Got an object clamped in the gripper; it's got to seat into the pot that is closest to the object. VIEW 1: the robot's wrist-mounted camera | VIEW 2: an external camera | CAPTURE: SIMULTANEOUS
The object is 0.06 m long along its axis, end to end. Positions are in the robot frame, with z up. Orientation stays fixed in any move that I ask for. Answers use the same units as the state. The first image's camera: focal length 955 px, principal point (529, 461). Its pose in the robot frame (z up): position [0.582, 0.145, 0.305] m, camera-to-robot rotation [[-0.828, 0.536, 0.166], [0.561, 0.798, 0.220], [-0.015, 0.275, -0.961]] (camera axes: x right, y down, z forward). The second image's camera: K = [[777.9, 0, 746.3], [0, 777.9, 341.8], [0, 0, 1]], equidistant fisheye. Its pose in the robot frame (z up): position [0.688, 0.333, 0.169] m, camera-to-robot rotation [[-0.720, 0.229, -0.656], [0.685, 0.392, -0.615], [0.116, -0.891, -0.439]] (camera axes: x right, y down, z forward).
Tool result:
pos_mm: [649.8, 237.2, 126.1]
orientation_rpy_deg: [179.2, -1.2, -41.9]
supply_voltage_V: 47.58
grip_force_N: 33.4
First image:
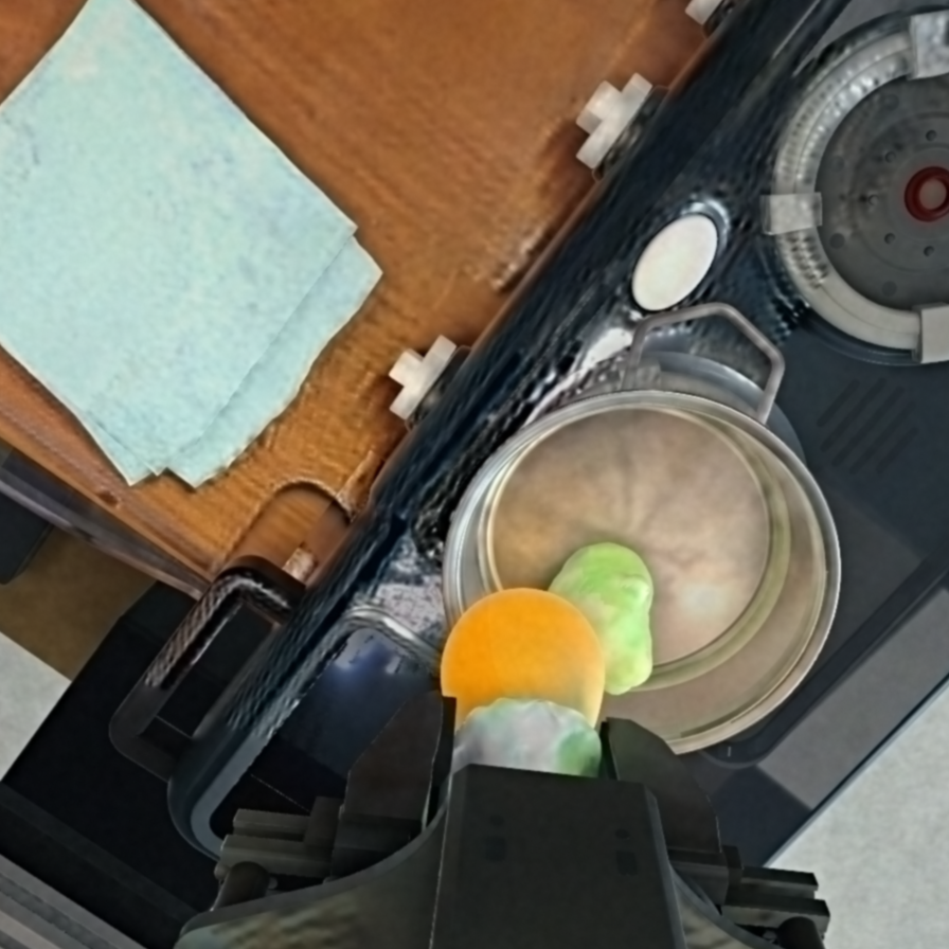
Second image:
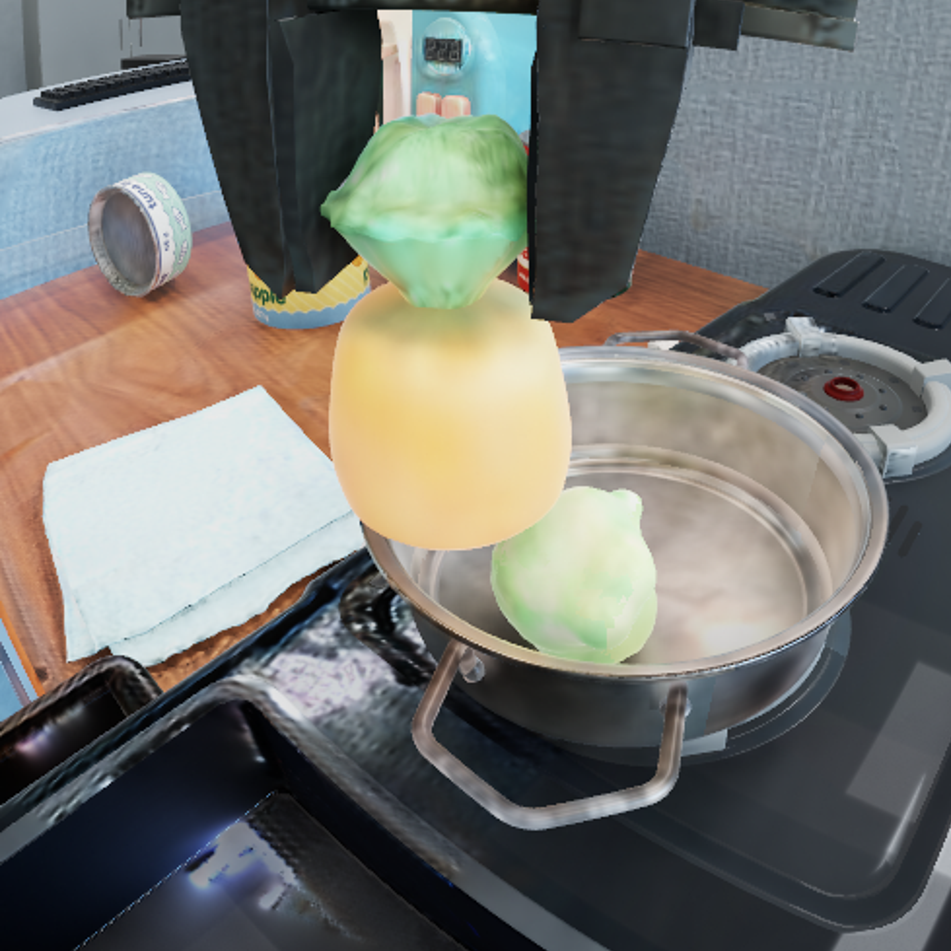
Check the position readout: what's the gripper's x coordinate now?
649.8 mm
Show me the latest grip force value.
33.4 N
